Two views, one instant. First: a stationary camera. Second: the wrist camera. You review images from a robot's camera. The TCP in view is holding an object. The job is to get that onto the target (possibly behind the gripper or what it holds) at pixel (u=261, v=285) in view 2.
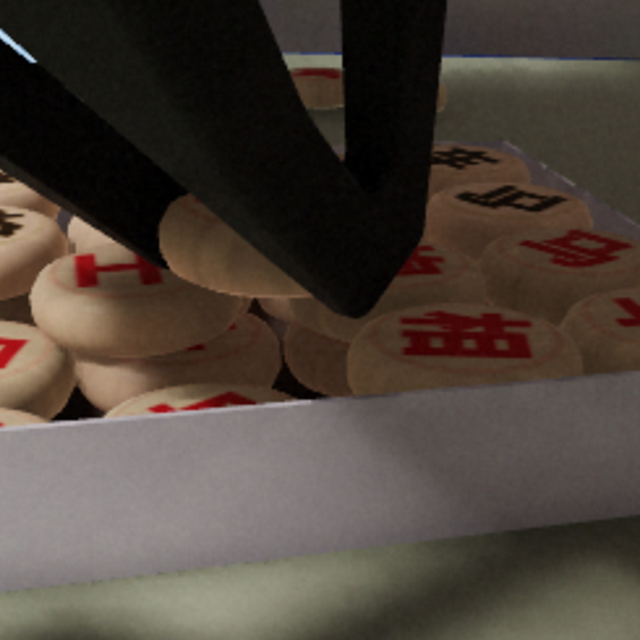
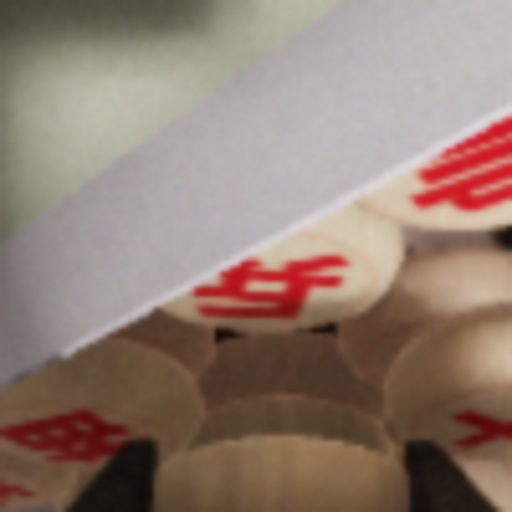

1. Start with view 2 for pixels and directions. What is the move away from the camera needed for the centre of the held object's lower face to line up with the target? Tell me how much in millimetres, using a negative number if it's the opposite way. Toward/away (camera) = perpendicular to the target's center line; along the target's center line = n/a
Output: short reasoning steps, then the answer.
View 2: leading end at (280, 469), target at (261, 285)
View 1: leading end at (277, 269), target at (209, 420)
Let g be the gap along the axis, d the offset away from view 2's camera, and s the offset to the right in view 2
s ≈ 2.0 mm
In view 2 it looks 18.4 mm out along the axis: 0.89 g + 0.45 d = 18.4
In view 1 it looks 8.4 mm across the axis (right is positive): 0.67 d - 0.74 s = 8.4
Solving: g = 13.2 mm, d = 14.7 mm
So: -14.7

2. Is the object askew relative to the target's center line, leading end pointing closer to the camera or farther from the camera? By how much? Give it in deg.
Closer, 1 degree
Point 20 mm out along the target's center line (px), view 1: (203, 246)
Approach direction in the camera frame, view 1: [-0.03, 0.93, 0.36]
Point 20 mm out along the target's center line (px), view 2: (258, 491)
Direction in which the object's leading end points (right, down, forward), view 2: [0.01, -0.85, 0.53]
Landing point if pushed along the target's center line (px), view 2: (280, 348)
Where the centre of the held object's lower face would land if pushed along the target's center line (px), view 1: (278, 374)

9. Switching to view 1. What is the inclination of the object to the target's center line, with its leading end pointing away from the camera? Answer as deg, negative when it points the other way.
-1
